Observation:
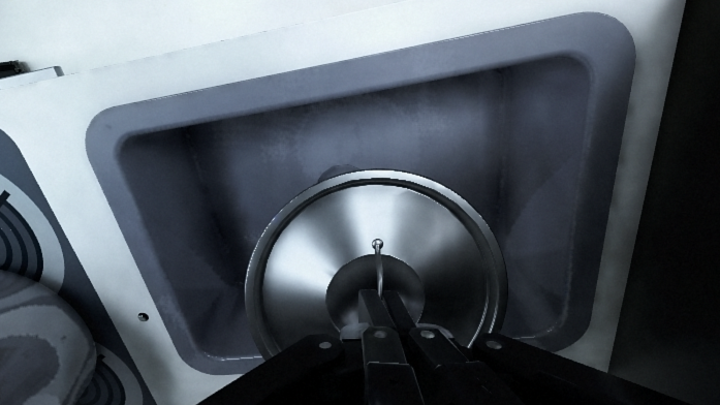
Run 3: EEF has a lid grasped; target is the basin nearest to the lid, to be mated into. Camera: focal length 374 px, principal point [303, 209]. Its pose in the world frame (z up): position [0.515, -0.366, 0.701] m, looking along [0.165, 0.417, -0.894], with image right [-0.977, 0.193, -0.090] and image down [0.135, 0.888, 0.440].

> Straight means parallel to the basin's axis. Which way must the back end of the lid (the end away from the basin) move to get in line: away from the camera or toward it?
Away from the camera

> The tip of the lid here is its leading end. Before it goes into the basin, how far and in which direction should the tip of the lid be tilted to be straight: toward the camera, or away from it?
15.0° toward the camera

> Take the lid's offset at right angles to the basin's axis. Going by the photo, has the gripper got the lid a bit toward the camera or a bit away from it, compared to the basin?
A bit away from the camera, 8.0 mm.

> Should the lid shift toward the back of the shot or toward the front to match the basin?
Toward the front

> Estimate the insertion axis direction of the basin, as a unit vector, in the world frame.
[0.00, 0.00, -1.00]

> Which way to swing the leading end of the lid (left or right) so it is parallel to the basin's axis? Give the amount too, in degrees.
right, 5.3°

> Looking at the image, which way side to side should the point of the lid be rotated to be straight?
Right

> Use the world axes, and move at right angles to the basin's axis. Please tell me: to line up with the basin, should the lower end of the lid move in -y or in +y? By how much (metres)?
-y, 0.0086 m

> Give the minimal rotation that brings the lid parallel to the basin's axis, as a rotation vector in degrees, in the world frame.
[-15, 6, 0]

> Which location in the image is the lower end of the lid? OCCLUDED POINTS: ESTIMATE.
[372, 292]

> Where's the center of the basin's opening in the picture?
[349, 244]

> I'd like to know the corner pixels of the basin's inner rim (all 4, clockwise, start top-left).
[106, 139], [598, 48], [561, 336], [201, 362]

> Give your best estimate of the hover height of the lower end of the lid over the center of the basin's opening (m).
0.0319 m

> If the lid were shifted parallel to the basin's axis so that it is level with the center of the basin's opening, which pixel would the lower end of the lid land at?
[367, 256]
